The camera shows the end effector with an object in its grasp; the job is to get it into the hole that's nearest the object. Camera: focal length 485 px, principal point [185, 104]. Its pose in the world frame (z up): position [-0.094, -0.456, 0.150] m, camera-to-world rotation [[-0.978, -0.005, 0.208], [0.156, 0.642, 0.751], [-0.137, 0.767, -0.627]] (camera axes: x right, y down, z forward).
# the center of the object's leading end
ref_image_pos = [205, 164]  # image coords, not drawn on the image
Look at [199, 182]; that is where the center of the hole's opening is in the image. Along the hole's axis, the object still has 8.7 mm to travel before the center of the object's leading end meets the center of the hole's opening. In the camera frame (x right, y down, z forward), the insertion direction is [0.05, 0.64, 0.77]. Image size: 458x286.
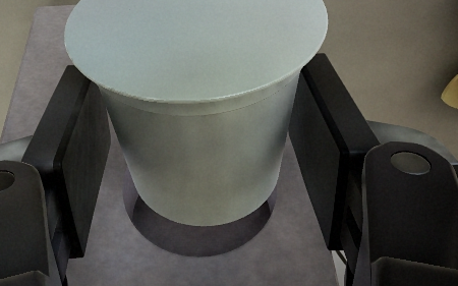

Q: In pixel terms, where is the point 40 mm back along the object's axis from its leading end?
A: [195, 33]

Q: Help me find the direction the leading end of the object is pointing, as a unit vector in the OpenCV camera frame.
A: [0.08, 0.74, 0.67]

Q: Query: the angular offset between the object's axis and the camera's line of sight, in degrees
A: 41°

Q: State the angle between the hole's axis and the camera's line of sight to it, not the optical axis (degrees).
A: 31°

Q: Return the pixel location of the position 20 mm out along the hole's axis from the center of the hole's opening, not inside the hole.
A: [196, 139]

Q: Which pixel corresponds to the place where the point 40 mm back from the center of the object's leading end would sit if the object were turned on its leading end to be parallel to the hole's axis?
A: [200, 51]

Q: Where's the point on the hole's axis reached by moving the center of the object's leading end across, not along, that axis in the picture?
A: [198, 164]

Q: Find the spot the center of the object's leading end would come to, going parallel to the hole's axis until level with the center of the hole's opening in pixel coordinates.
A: [205, 181]

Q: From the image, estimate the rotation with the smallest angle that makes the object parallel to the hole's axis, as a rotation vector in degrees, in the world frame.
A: [-8, 1, -3]

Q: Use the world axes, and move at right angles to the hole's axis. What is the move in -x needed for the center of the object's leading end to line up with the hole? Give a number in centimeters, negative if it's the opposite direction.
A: -0.2

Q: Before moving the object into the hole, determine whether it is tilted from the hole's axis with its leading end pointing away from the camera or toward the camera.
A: Toward

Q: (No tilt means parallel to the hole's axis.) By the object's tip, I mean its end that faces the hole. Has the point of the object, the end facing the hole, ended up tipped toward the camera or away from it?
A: Toward the camera

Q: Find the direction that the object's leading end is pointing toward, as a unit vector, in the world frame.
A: [0.06, 0.99, 0.13]

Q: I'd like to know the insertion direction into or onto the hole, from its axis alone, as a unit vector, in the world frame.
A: [0.11, 0.99, 0.00]
